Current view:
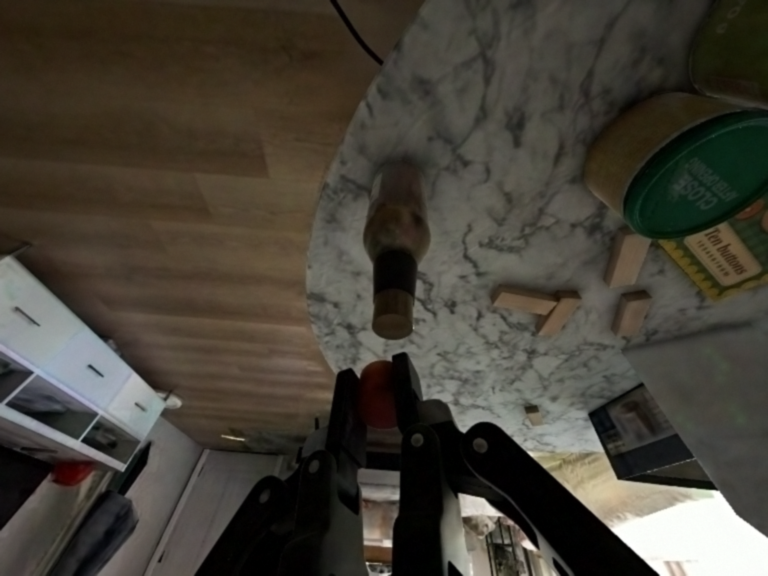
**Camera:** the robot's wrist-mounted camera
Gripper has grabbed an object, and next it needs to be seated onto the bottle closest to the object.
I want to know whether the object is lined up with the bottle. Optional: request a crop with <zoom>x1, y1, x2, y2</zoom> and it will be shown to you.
<zoom>310, 320, 460, 470</zoom>
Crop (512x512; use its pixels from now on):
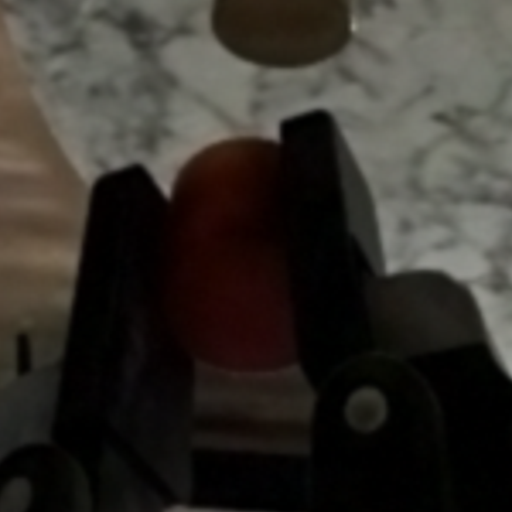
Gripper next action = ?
Swing the object's tail end 22° away from the camera, pivoting on its leading end. Shift the object 2.9 mm right and 20.7 mm towards the camera. Then guide it straight on.
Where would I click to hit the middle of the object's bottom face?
(252, 206)
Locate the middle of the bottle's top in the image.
(281, 26)
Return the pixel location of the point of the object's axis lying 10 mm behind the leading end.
(247, 255)
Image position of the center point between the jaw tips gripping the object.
(234, 181)
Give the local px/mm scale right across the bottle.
6.8
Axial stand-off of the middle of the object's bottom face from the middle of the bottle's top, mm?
17.8 mm
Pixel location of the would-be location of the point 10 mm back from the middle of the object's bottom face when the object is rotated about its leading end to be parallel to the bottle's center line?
(248, 272)
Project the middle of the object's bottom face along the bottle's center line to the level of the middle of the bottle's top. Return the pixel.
(258, 104)
